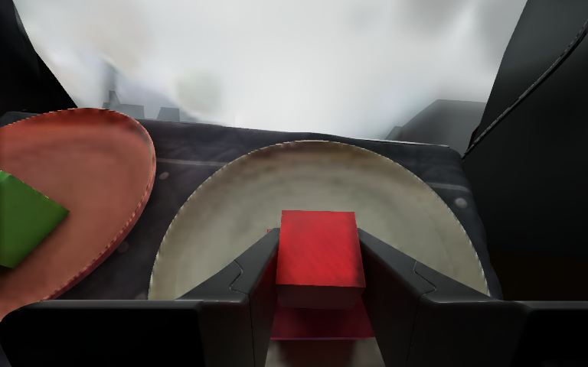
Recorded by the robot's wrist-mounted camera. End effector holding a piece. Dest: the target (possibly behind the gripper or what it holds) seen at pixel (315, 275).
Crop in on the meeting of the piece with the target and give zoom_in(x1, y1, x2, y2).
zoom_in(170, 137, 400, 367)
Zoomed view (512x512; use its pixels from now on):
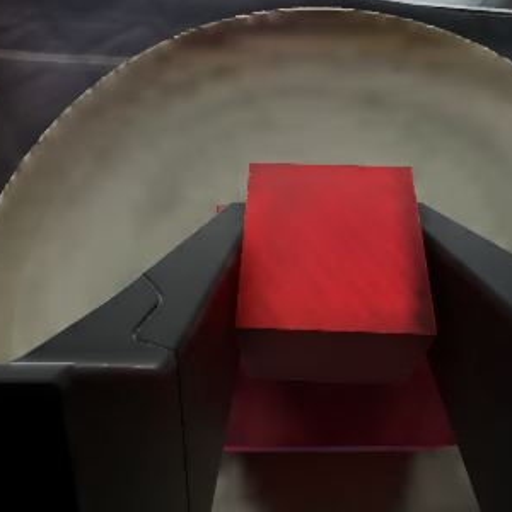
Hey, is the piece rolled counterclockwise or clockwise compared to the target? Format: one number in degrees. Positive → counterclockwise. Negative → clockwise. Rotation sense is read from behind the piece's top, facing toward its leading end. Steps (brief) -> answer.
Across its leading end, its midline runs from [251, 302] to [395, 307]
Matched to the target, that would run from [251, 305] to [394, 304]
So it's rolled about 2° clockwise
Final answer: -2
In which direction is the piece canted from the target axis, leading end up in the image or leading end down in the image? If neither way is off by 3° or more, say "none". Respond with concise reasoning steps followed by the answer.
Leading end at [323, 305]
20 mm back along its center line: [329, 263]
If it were straight, that would be at [327, 277]
The difference has a component of 14.2 px up in the image
At about 5.62 px/mm, that's 14.2 / 5.62 = 2.5 mm
Its top leans asin(2.5 / 20) = 7° that way, so its leading end points down in the image
Final answer: Down
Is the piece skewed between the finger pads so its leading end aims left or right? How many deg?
0°
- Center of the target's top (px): [324, 308]
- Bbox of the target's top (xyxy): [200, 198, 463, 448]
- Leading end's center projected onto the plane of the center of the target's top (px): [322, 310]
